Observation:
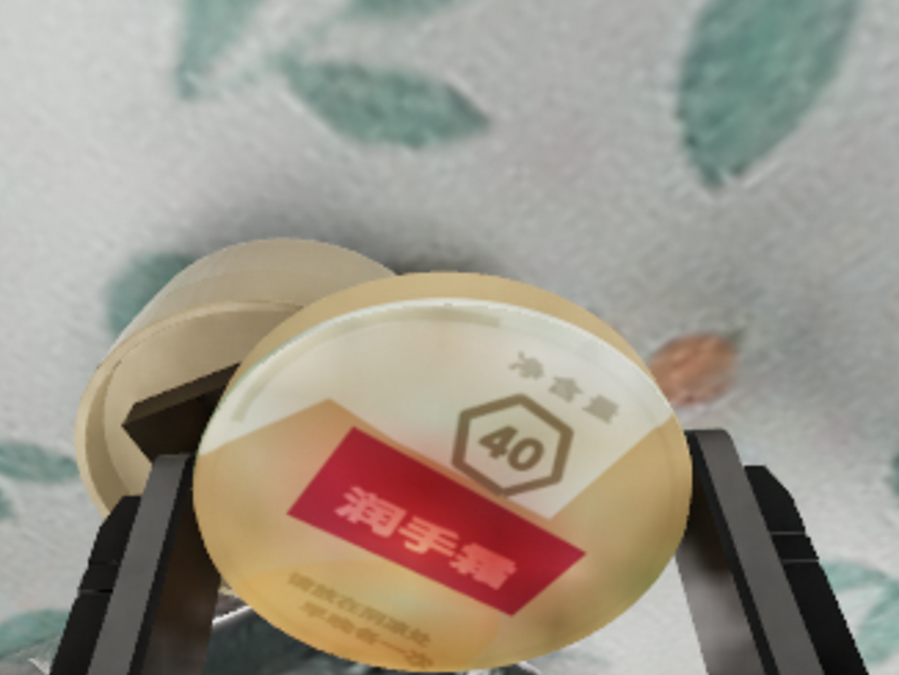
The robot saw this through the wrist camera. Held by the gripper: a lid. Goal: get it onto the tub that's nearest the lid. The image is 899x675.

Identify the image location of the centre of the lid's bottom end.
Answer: (441, 471)

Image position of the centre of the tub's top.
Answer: (273, 470)

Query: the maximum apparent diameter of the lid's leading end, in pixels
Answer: 459 px

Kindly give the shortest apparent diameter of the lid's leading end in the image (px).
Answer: 349 px

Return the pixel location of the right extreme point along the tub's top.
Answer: (467, 490)

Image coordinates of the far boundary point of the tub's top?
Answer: (265, 603)

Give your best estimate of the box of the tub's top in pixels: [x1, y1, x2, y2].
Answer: [75, 302, 465, 602]

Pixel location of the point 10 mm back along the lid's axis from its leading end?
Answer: (442, 519)

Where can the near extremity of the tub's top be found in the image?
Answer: (282, 300)

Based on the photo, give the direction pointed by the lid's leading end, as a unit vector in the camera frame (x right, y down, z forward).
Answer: [0.00, -0.46, 0.89]

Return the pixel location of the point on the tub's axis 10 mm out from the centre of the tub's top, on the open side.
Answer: (261, 513)

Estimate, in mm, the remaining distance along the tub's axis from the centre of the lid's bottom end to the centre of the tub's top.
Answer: 7 mm

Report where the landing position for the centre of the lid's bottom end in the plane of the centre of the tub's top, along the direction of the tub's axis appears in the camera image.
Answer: (440, 443)

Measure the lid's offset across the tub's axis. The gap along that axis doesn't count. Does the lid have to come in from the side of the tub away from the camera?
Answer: No

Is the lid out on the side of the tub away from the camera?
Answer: No

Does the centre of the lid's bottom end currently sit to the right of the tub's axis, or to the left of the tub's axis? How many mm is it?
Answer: Right, 28 mm

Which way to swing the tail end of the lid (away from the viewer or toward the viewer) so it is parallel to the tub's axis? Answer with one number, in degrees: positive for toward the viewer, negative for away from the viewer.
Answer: 0.7
